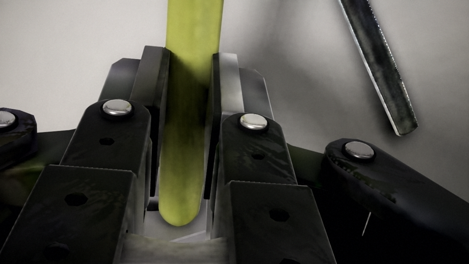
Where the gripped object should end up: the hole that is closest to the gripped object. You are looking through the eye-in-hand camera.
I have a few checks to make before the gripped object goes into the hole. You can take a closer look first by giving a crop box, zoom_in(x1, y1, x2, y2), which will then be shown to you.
zoom_in(70, 34, 300, 264)
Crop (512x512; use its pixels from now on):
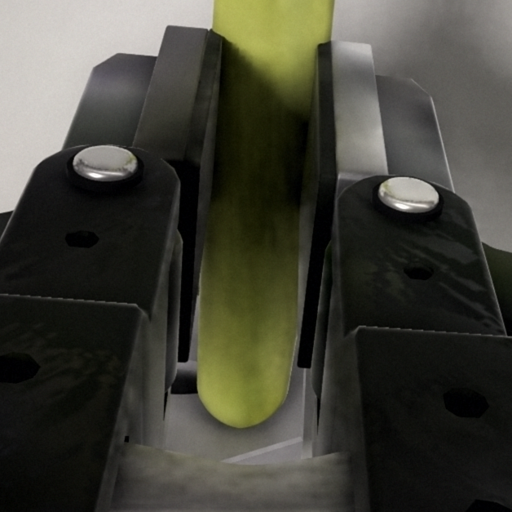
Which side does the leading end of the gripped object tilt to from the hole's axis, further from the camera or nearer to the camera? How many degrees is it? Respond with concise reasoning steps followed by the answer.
If it were straight, the gripped object would be seen about 49° from end-on
It's seen about 48° from end-on
Its back end leans 49 - 48 = 1° nearer to the camera, so its leading end points further from the camera
Answer: 1 degree further
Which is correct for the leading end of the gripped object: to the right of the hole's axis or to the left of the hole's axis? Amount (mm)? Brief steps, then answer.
Leading end at x=240, y=412, hole at x=177, y=376
Gap along the axis ≈ 0.9 mm
Pushed straight in, it lands at x=240, y=417
Its miss has a component of 65.8 px to the right
Scale that way ≈ 6.85 px/mm
Offset = 65.8 / 6.85 = 9.6 mm
Answer: 9.6 mm right
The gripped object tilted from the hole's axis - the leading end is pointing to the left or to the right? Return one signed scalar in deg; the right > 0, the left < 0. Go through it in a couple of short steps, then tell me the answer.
Leading end at x=240, y=412
50 mm back along its center line: x=266, y=97
If it were straight, that would be at x=269, y=95
The difference has a component of 2.9 px to the left
At about 8.32 px/mm, that's 2.9 / 8.32 = 0.3 mm
Its back end leans asin(0.3 / 50) = 0° that way
Answer: 0
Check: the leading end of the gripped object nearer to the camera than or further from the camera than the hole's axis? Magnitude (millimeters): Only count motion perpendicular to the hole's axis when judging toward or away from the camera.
8.6 mm nearer
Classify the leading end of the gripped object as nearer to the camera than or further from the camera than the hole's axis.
nearer
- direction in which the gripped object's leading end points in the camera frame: [-0.12, 0.85, 0.51]
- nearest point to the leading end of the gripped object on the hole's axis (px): x=177, y=371
